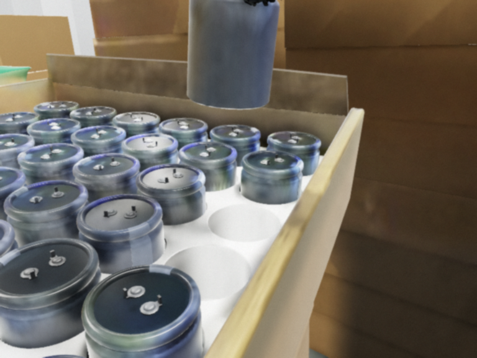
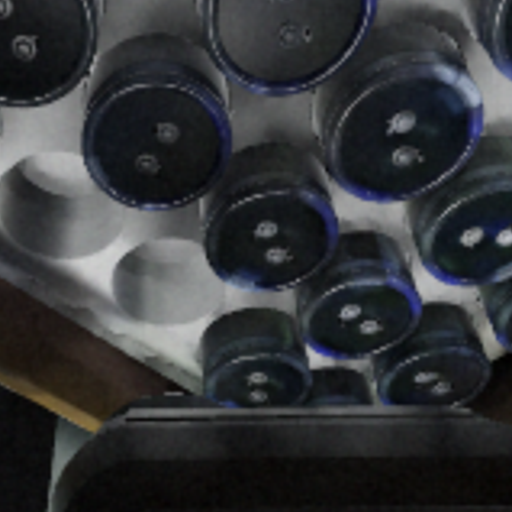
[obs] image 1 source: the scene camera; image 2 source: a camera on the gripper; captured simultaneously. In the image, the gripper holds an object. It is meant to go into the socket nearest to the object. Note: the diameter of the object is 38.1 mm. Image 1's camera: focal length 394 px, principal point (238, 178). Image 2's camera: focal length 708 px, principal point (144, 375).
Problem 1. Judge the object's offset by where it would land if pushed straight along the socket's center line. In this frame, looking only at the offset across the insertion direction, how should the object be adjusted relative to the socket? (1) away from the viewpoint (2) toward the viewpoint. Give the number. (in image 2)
1
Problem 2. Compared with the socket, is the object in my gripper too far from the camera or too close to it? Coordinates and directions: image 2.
It's too close to the camera.
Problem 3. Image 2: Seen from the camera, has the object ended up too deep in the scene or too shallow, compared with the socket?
Too shallow
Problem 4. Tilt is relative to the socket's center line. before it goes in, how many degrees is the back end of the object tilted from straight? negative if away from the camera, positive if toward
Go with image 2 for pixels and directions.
-4°
